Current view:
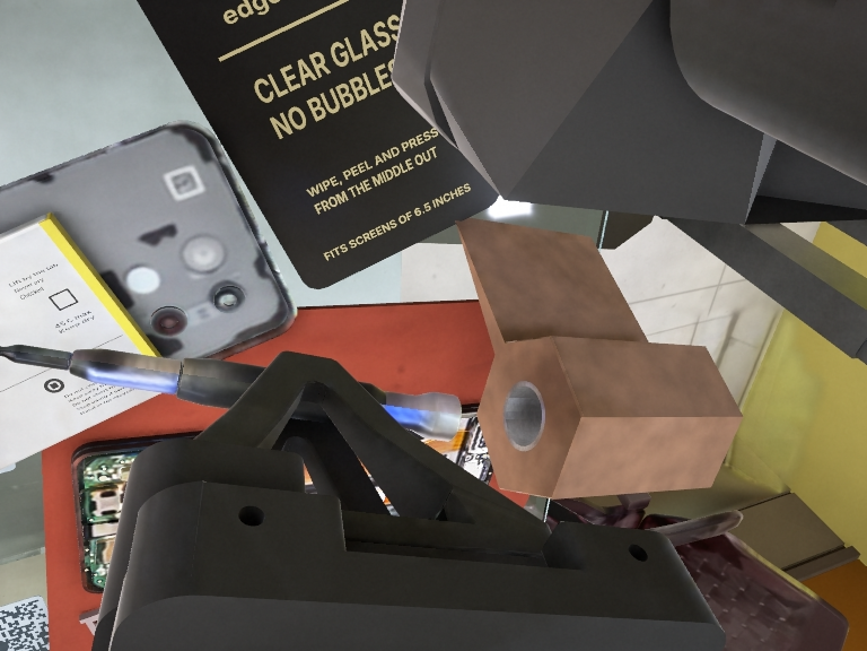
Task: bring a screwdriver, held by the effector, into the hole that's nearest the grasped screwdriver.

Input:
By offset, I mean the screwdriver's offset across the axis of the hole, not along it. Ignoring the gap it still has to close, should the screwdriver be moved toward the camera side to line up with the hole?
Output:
Yes
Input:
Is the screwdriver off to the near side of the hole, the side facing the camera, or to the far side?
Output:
far
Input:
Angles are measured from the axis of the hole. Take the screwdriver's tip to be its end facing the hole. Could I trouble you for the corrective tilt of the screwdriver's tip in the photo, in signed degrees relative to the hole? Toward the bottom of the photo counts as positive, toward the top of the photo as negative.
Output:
-8°
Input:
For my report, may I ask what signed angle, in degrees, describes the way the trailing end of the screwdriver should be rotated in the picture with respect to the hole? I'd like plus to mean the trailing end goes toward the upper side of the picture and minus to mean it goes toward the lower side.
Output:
-8°
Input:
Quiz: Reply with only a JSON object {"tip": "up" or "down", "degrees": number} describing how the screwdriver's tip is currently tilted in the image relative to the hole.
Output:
{"tip": "down", "degrees": 8}
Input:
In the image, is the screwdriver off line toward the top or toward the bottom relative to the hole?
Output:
Toward the bottom
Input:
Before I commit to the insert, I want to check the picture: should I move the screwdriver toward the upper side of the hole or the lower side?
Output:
Move it toward the upper side in the picture.
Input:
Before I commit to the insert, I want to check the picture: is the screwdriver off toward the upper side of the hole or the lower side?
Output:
It's off toward the lower side in the picture.
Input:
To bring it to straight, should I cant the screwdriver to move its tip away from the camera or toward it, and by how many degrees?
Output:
Tip away from the camera, 7°
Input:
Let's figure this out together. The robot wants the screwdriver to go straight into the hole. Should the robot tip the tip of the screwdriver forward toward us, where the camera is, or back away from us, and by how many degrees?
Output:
Back away from us, 7 degrees.
